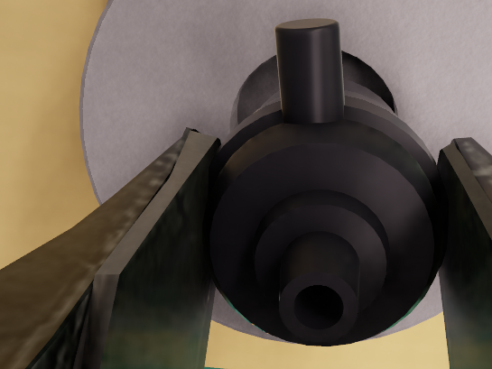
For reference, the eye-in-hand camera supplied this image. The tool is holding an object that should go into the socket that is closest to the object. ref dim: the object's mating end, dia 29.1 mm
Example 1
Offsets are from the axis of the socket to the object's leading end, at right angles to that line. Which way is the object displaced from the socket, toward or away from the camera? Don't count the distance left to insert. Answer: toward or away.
away
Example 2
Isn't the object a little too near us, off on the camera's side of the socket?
No
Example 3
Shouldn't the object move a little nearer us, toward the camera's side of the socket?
Yes
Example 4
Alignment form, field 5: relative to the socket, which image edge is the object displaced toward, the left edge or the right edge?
Right edge
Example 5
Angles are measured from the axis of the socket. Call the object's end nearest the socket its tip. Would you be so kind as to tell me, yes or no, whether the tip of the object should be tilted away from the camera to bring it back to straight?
Yes
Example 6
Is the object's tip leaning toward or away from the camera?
It's leaning toward the camera.
